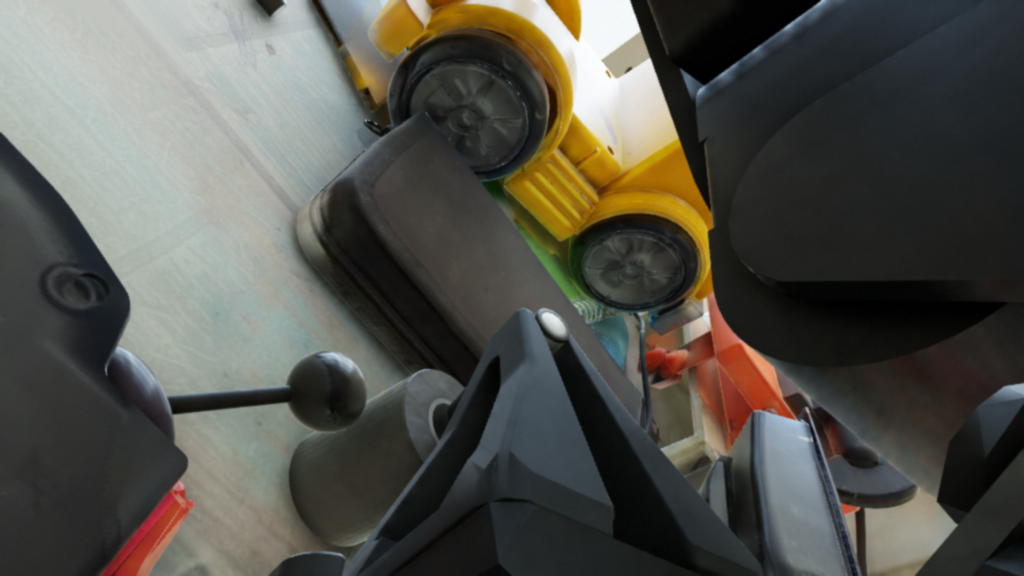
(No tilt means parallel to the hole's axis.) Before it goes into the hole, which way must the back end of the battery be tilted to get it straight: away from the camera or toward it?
The back end must be tilted 9° away from the camera.

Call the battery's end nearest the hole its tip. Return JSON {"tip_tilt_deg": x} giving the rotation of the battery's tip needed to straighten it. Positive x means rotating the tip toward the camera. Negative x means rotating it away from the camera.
{"tip_tilt_deg": 9}

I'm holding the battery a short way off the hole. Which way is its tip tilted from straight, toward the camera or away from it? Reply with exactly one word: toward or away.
away

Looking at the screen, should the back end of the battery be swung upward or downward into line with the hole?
downward

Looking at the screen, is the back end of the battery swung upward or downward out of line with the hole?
upward

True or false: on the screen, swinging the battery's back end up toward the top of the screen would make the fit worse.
True

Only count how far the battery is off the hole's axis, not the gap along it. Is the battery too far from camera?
Yes

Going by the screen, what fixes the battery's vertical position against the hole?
Bring it lower
